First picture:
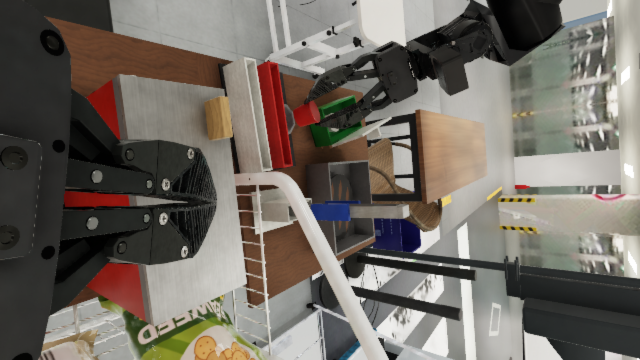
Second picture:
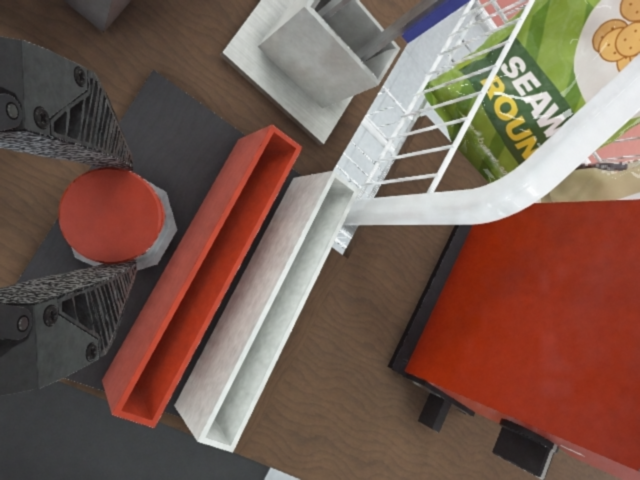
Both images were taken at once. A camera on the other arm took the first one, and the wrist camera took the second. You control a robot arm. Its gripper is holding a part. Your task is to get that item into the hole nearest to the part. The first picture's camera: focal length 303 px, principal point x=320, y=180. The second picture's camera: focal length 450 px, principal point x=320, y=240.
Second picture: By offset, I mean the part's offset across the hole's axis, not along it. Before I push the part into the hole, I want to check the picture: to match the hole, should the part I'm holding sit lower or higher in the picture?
lower
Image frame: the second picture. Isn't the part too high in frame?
Yes
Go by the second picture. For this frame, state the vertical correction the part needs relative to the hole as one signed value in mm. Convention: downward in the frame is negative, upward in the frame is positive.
-4 mm
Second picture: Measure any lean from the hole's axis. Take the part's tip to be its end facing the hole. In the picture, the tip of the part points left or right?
right
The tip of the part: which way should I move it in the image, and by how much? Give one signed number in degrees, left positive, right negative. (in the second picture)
21°
